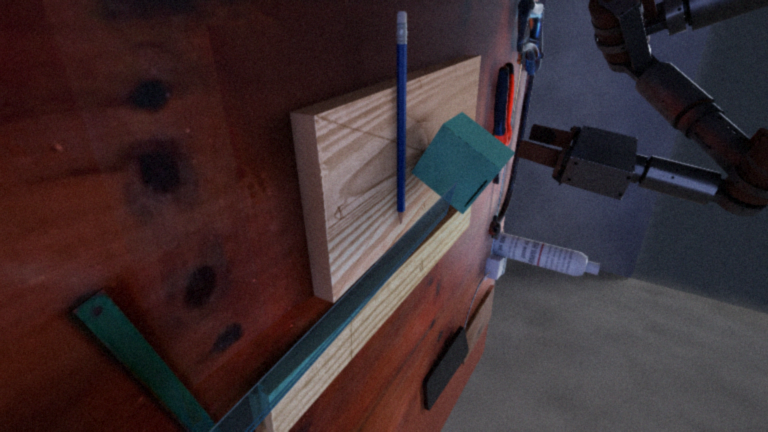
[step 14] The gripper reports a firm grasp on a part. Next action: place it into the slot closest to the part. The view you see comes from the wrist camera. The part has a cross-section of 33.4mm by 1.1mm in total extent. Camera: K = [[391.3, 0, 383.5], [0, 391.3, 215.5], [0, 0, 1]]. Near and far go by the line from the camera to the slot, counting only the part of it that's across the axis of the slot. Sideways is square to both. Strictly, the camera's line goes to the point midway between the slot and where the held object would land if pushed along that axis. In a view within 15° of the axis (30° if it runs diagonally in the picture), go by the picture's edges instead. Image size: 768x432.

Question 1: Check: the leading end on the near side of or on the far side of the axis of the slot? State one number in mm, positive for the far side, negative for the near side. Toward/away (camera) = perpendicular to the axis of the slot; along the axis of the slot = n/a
8.1
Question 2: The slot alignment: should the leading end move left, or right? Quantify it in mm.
right, 12.4 mm
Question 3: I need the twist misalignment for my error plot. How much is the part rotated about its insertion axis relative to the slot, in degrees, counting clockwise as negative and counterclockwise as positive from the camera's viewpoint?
17°
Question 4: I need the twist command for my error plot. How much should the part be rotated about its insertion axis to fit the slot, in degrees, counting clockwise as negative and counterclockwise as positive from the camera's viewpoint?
-17°
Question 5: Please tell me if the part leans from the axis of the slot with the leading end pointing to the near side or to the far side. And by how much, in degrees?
0°
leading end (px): (451, 198)
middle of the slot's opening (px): (475, 193)
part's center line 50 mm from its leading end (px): (426, 225)
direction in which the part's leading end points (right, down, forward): [0.50, -0.43, 0.75]
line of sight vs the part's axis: 33°
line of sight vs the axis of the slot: 30°
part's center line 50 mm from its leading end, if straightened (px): (426, 224)
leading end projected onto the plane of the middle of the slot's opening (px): (458, 190)
